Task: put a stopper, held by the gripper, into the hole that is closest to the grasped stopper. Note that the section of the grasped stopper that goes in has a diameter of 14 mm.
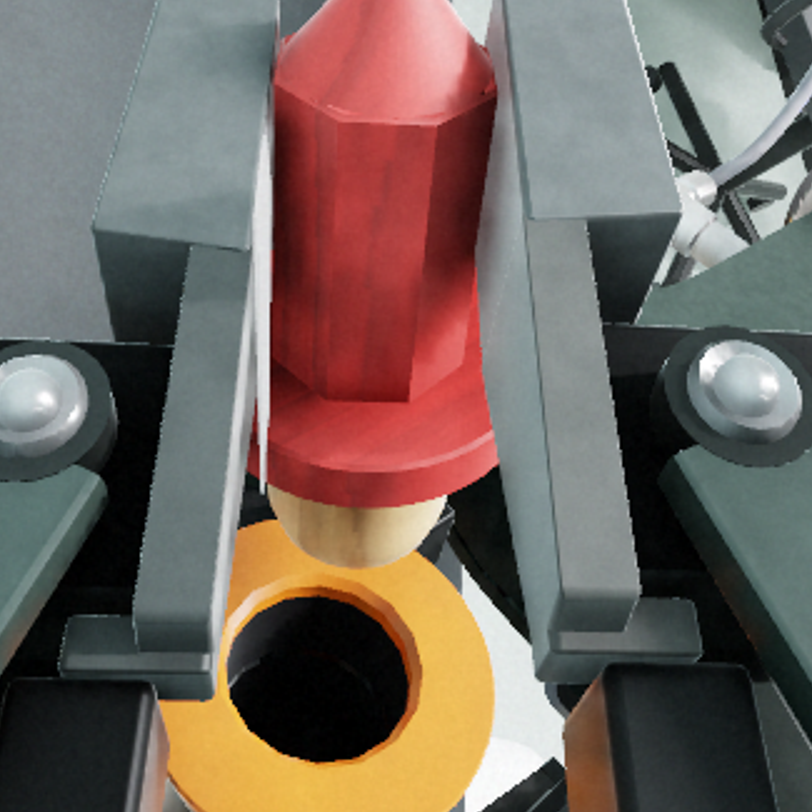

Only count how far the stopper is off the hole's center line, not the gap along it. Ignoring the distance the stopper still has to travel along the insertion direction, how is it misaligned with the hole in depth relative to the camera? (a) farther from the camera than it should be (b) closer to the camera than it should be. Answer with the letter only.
a
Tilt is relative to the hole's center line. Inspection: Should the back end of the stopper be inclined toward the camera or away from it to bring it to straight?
The back end should be inclined 3° away from the camera.
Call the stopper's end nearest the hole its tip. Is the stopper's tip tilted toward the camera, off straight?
No.
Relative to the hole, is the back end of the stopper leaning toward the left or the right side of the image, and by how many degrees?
Toward the left side, 7 degrees
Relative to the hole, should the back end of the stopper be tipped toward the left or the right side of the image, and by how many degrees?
Toward the right side, 7 degrees
